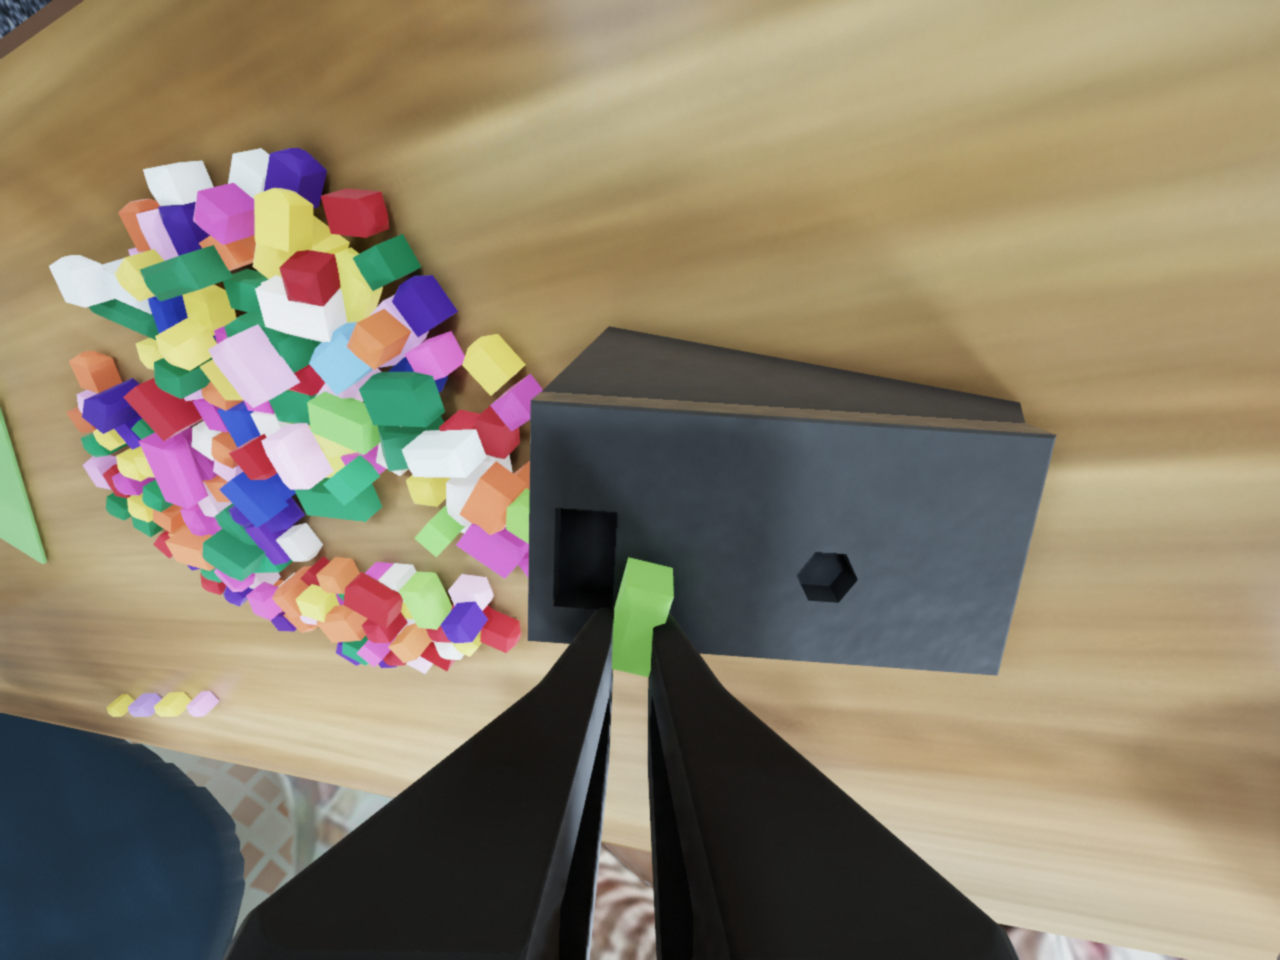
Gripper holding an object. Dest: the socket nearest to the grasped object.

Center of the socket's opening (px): [584, 560]
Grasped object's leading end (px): [639, 601]
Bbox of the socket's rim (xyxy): [552, 507, 617, 610]
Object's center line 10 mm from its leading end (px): [637, 634]
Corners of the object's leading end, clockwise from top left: [628, 557], [672, 568], [649, 643], [607, 633]
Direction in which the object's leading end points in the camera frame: [0.04, -0.36, 0.93]
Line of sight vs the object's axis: 32°
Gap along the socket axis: 3 mm
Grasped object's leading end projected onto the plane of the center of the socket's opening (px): [639, 594]
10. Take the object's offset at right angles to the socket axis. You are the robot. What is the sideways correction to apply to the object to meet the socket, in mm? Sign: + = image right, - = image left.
-11 mm
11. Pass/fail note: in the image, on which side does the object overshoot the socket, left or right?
Right
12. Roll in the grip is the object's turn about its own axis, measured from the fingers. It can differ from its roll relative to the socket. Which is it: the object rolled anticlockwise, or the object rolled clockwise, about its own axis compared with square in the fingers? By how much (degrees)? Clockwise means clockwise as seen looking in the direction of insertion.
12° clockwise
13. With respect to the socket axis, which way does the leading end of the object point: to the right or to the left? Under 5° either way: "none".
none
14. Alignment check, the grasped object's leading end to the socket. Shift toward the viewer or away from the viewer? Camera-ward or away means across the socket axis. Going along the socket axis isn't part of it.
Toward
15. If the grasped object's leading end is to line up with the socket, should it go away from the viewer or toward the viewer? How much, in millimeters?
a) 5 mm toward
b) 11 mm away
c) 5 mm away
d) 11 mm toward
a
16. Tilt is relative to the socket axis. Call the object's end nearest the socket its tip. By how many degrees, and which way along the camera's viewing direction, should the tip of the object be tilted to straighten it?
5° away from the camera
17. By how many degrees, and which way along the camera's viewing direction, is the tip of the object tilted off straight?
5° toward the camera
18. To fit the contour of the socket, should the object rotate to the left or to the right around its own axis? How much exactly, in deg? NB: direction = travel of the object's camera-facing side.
11° left
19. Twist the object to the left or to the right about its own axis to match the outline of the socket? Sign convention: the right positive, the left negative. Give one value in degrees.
-11
